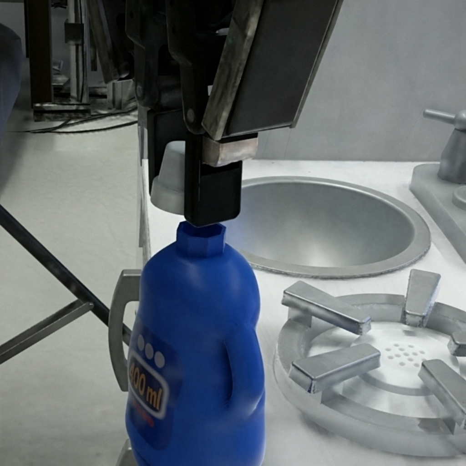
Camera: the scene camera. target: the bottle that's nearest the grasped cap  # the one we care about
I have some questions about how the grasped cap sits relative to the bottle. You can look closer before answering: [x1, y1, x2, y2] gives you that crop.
[110, 150, 250, 290]
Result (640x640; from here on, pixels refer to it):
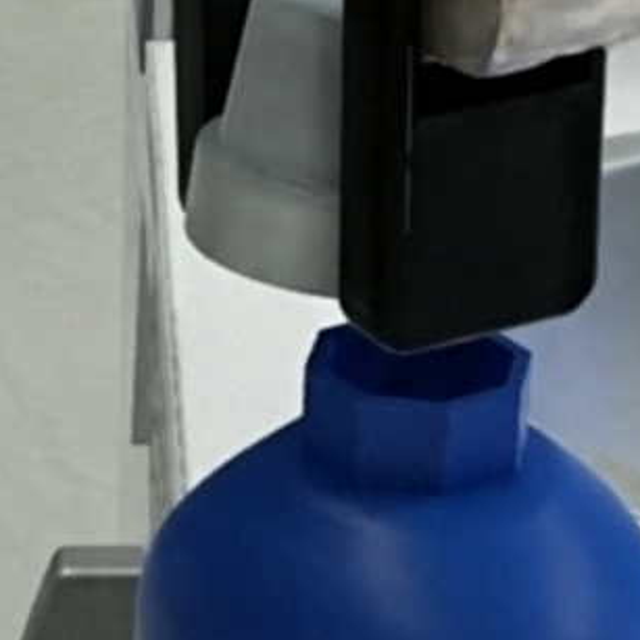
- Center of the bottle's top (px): (418, 358)
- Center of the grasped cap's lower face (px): (327, 252)
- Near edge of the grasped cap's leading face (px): (325, 302)
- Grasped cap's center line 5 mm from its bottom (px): (336, 198)
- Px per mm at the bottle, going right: 11.8
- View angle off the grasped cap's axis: 71 degrees
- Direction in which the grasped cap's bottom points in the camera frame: [-0.18, 0.92, 0.35]
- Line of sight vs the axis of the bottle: 65 degrees
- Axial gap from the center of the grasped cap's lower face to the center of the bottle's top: 6.3 mm
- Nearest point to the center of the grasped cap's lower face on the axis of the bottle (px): (421, 289)
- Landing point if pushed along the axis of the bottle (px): (324, 320)
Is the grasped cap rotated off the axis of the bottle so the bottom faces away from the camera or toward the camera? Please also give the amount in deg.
4 degrees toward
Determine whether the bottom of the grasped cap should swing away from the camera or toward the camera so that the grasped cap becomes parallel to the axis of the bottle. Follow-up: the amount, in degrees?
4 degrees away
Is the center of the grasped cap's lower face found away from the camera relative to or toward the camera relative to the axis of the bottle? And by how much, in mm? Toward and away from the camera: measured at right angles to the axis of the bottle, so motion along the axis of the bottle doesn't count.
7.0 mm away
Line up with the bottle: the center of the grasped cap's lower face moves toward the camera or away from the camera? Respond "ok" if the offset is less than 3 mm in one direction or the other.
Toward
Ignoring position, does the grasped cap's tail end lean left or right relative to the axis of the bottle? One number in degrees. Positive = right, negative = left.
+7
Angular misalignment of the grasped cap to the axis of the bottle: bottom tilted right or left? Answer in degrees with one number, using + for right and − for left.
-7
